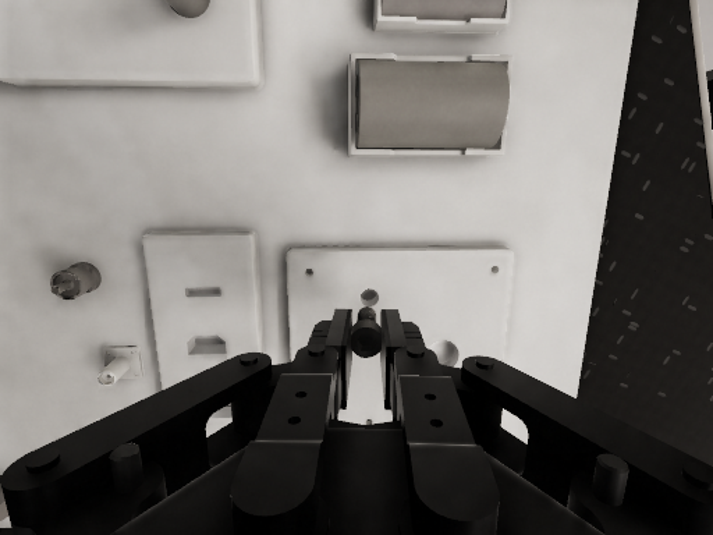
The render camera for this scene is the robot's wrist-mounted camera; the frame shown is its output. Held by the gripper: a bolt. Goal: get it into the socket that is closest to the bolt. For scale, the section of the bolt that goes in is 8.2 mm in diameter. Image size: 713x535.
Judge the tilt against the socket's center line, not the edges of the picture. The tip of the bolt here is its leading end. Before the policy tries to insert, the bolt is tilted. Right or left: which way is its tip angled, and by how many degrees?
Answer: Right, 5 degrees
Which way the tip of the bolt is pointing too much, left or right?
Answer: It points too much to the right.
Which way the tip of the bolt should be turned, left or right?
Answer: It should be turned to the left.
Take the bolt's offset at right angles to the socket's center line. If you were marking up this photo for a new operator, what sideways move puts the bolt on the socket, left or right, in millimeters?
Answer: Right, 3 mm
